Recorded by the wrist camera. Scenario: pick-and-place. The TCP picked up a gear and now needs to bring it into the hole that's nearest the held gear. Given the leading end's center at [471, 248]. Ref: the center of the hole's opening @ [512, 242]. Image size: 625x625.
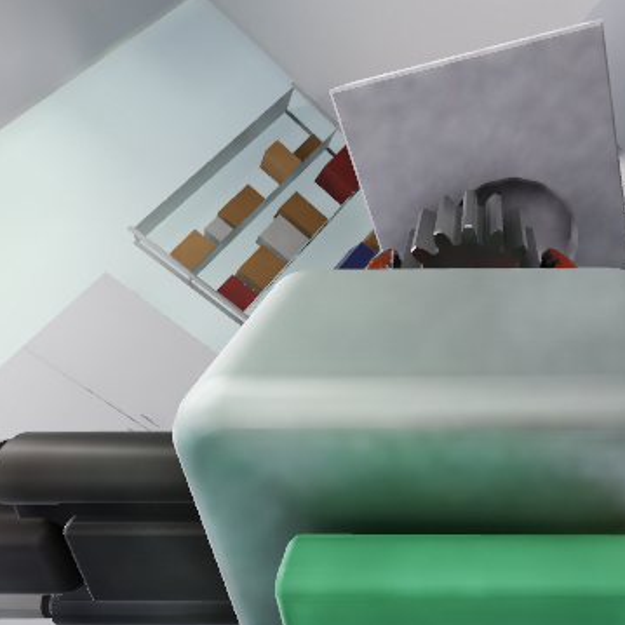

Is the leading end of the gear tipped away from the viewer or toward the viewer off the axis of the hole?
Toward
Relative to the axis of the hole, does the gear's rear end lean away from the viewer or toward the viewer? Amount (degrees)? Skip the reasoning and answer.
Away, 8°
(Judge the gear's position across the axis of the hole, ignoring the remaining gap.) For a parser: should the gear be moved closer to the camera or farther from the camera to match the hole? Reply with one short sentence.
It should be moved farther from the camera.
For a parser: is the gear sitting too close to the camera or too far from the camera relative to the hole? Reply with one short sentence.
It is too close to the camera.
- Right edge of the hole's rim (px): [578, 241]
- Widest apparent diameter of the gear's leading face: 127 px
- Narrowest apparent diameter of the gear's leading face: 111 px
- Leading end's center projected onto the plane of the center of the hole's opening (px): [472, 239]
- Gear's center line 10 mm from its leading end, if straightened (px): [470, 260]
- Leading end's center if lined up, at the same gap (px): [513, 251]
